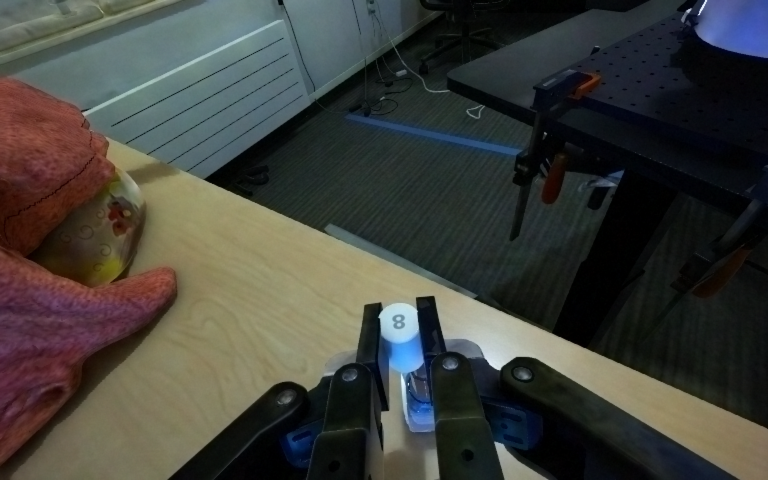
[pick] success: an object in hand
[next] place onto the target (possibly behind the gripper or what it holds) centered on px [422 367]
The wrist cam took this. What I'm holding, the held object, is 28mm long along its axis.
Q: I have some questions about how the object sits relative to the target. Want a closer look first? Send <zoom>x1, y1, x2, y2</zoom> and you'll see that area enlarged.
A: <zoom>360, 300, 480, 420</zoom>
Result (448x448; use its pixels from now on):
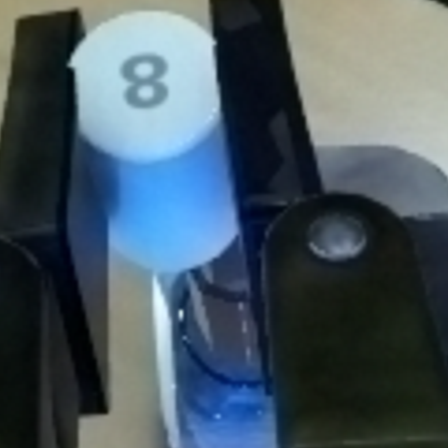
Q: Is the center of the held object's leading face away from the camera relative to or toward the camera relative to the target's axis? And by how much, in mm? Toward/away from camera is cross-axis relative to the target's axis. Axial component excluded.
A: toward, 0.4 mm
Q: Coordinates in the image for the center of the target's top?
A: (234, 250)
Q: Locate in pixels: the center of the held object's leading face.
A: (171, 195)
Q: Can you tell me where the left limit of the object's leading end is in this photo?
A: (97, 209)
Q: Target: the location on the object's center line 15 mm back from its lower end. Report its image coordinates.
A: (158, 137)
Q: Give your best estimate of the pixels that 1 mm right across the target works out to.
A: 7.7
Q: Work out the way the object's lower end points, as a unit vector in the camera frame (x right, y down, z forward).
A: [0.14, 0.67, 0.73]
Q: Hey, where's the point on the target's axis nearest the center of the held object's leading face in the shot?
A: (223, 182)
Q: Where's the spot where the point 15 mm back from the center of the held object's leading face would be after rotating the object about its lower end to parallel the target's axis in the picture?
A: (158, 137)
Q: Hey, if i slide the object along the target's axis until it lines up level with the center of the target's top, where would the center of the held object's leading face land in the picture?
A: (187, 263)
